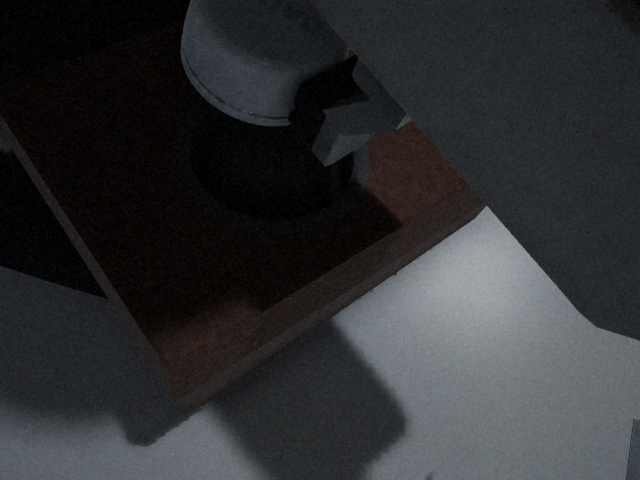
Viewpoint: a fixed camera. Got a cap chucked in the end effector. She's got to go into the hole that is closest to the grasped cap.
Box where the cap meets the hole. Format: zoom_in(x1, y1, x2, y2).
zoom_in(120, 0, 440, 320)
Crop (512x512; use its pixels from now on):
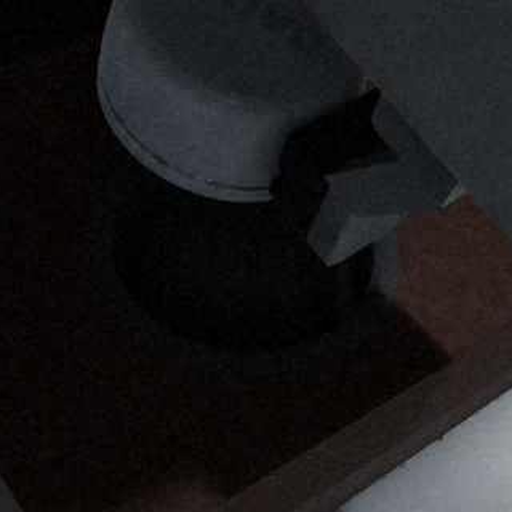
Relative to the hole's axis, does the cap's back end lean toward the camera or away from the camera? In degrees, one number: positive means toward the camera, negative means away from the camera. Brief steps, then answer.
Leading end at (223, 100)
10 mm back along its center line: (237, 56)
If it were straight, that would be at (226, 50)
The difference has a component of 3.7 px toward the camera
At about 4.39 px/mm, that's 3.7 / 4.39 = 0.8 mm
Its back end leans asin(0.8 / 10) = 5° that way, so its leading end points away from the camera
Answer: 5
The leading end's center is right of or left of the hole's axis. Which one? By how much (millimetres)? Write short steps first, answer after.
Leading end at (223, 100), hole at (245, 242)
Gap along the axis ≈ 21.8 mm
Pushed straight in, it lands at (217, 193)
Its miss has a component of 31.7 px left
Scale that way ≈ 5.67 px/mm
Offset = 31.7 / 5.67 = 5.6 mm
Answer: Left, 5.6 mm
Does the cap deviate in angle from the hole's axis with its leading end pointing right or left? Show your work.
Leading end at (223, 100)
10 mm back along its center line: (237, 56)
If it were straight, that would be at (226, 50)
The difference has a component of 12.2 px right
At about 6.58 px/mm, that's 12.2 / 6.58 = 1.9 mm
Its back end leans asin(1.9 / 10) = 11° that way, so its leading end points left
Answer: Left
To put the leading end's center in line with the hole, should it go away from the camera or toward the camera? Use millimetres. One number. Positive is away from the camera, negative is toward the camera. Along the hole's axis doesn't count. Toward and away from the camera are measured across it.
-10.7
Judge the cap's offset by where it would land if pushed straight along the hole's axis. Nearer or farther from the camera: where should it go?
nearer
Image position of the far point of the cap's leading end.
(233, 11)
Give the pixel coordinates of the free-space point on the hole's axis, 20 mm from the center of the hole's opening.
(253, 160)
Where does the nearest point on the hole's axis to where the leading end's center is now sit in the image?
(254, 152)
